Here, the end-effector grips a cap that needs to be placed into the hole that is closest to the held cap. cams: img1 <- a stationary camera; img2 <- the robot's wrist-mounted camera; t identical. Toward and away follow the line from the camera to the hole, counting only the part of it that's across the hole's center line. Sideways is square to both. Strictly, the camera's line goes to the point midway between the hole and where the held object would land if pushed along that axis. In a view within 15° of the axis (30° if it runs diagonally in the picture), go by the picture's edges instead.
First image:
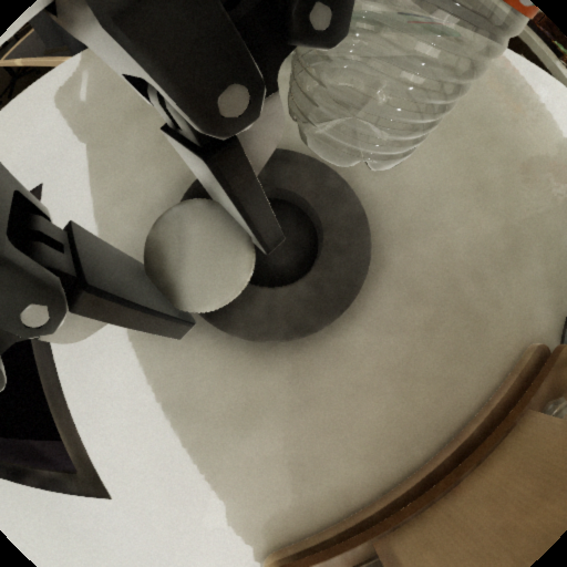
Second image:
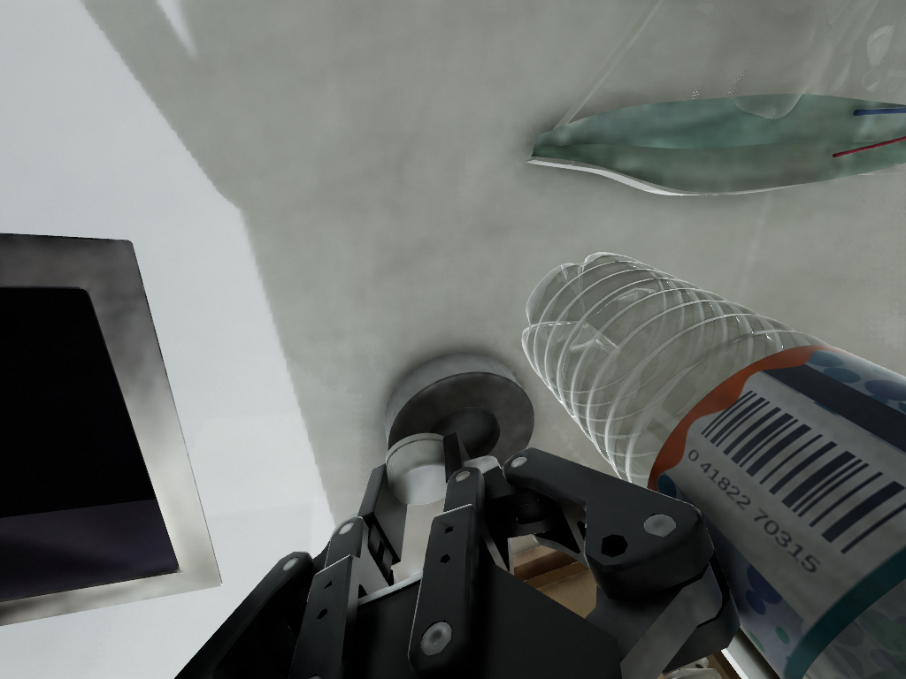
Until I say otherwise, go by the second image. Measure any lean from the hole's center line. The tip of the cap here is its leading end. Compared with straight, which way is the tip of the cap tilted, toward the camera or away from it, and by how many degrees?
Toward the camera, 9°
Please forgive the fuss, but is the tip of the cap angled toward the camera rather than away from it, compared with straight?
Yes
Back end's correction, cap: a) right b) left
a
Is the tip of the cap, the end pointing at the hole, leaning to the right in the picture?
Yes
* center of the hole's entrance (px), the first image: (271, 234)
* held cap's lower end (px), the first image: (206, 257)
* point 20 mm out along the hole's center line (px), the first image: (272, 211)
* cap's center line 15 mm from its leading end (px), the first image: (194, 254)
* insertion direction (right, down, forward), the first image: [-0.07, 0.11, 0.99]
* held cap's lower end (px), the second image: (420, 456)
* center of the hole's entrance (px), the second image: (464, 437)
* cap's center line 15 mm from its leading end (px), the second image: (425, 485)
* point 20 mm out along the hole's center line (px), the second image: (477, 468)
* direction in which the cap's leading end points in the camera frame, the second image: [-0.21, -0.58, 0.79]
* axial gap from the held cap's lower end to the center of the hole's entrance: 5.6 mm
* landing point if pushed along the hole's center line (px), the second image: (418, 447)
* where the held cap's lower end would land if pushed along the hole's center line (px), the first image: (209, 261)
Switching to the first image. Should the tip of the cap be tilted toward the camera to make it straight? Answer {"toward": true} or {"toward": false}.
{"toward": true}
